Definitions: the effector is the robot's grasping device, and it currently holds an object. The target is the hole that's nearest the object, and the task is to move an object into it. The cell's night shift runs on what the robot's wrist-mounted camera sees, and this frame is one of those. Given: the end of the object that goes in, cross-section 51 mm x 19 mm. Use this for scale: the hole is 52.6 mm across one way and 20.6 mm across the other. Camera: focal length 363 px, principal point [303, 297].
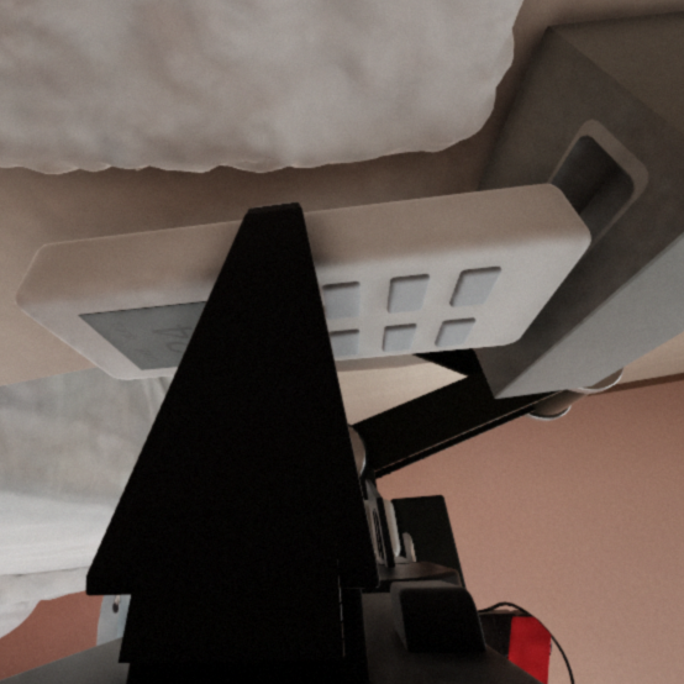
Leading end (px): [539, 274]
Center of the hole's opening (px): [548, 239]
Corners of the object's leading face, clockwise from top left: [562, 183], [602, 237], [520, 342], [500, 296]
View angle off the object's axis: 61°
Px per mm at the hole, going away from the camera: 2.6
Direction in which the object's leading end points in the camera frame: [0.99, -0.10, -0.07]
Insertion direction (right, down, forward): [0.99, -0.12, 0.02]
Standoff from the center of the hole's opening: 3.9 mm
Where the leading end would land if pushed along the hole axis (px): [552, 272]
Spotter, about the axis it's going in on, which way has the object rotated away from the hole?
Counterclockwise
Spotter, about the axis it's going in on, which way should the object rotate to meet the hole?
Clockwise
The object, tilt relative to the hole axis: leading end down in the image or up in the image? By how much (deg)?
Down, 1°
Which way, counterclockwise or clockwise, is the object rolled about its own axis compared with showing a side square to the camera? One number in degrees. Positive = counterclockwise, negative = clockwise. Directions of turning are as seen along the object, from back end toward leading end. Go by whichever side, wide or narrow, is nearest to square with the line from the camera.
36
